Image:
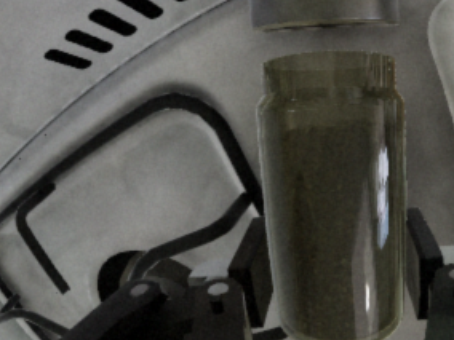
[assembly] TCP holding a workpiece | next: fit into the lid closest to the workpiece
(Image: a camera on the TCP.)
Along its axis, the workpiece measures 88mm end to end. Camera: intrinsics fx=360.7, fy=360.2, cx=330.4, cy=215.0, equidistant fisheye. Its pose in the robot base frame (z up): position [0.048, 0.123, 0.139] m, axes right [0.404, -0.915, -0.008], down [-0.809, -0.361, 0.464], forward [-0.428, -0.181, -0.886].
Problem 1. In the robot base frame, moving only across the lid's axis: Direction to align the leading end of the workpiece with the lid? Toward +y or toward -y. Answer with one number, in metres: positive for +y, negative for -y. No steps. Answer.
0.0004

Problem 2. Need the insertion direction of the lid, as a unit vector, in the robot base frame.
[0.89, 0.45, 0.01]

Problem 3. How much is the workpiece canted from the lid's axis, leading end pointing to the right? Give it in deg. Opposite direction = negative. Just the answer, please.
0

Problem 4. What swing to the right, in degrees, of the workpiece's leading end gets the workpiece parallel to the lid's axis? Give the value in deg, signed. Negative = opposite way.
0

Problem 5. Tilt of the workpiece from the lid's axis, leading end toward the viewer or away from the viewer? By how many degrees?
12 degrees away

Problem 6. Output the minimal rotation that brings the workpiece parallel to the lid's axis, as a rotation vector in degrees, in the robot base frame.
[6, -11, 0]
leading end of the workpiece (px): (327, 61)
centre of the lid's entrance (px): (324, 26)
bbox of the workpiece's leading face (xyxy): [260, 49, 394, 70]
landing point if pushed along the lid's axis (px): (325, 25)
